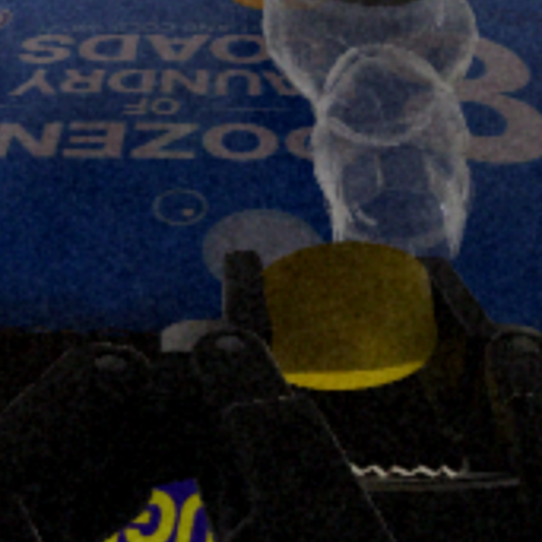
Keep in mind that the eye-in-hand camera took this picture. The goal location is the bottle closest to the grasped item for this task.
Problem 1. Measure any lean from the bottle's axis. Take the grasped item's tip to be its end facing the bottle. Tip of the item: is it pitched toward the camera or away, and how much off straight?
Toward, 13.9°
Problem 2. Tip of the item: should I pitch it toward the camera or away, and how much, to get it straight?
Away, 13.9°
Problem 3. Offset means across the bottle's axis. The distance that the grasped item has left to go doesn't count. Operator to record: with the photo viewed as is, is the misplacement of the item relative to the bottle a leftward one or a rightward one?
Leftward
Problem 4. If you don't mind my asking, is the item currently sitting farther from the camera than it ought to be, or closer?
closer
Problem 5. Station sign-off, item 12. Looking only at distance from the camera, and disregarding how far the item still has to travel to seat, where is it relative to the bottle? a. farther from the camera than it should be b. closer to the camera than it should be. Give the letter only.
b
